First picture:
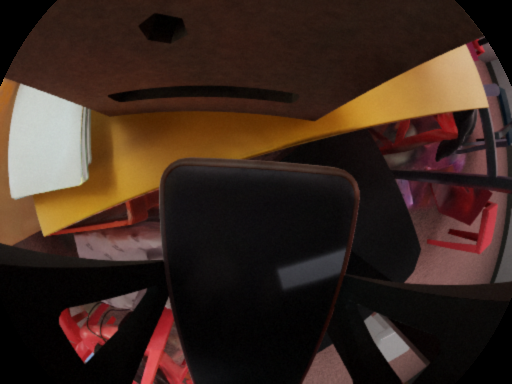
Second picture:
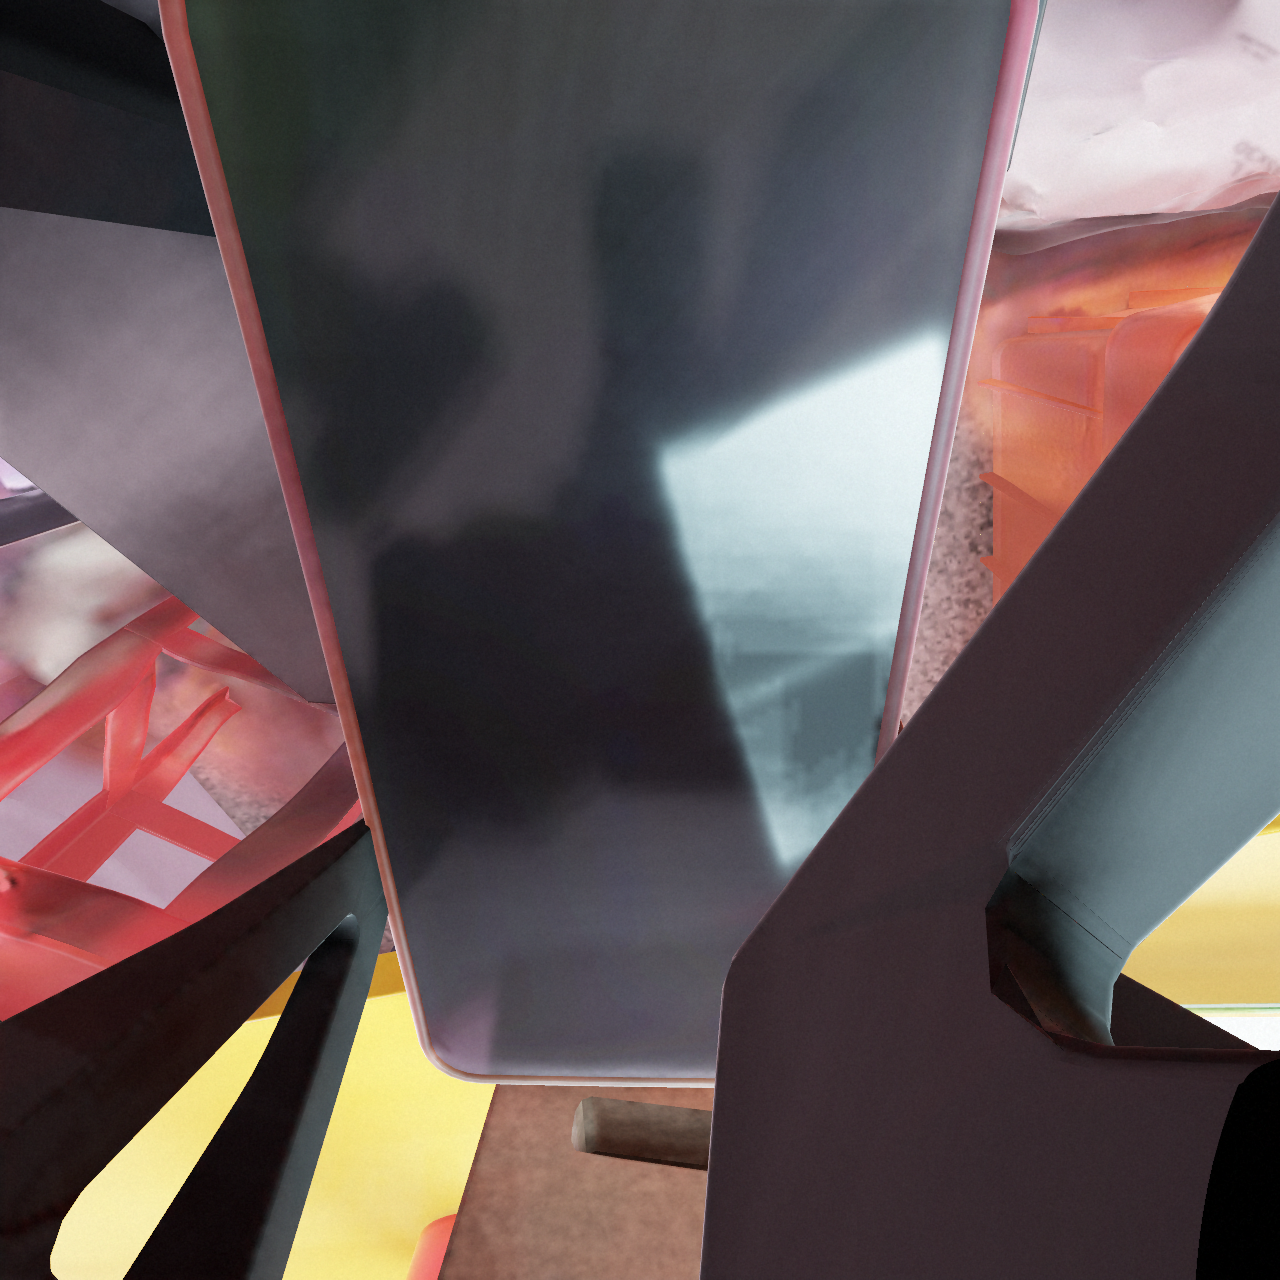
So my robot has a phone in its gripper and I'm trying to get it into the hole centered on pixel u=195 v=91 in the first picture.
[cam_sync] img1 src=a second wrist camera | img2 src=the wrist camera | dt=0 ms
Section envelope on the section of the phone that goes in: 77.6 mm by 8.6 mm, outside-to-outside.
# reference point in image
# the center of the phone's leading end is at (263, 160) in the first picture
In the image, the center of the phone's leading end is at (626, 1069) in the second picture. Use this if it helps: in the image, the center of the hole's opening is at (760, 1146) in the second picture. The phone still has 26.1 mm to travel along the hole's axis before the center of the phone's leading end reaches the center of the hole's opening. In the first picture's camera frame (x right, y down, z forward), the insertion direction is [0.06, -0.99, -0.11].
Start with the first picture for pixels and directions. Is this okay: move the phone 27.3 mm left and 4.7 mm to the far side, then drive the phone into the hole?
Not yet. Turn the phone 6° clockwise, as seen from its back end. Then make that move, and guide it straight in.
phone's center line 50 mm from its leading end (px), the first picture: (254, 283)
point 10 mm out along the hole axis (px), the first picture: (192, 115)
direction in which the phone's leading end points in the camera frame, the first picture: [0.07, -0.99, -0.12]
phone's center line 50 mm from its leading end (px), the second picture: (622, 878)
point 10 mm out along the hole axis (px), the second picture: (763, 1119)
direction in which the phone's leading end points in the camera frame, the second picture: [0.01, 0.90, 0.43]
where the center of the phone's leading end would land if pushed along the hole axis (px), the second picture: (629, 1144)
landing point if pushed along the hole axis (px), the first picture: (267, 92)
